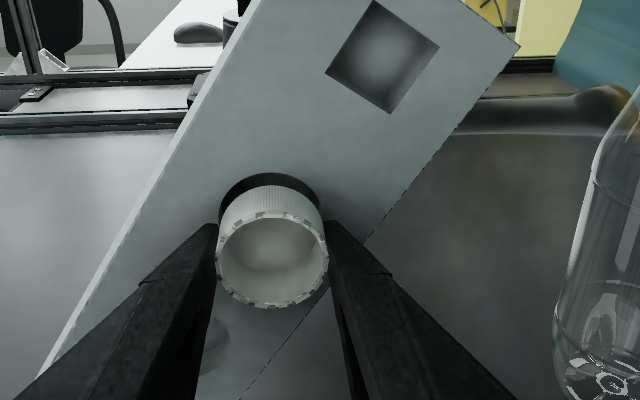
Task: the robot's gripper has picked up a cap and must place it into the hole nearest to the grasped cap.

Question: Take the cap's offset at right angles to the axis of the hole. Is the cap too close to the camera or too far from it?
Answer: Too far
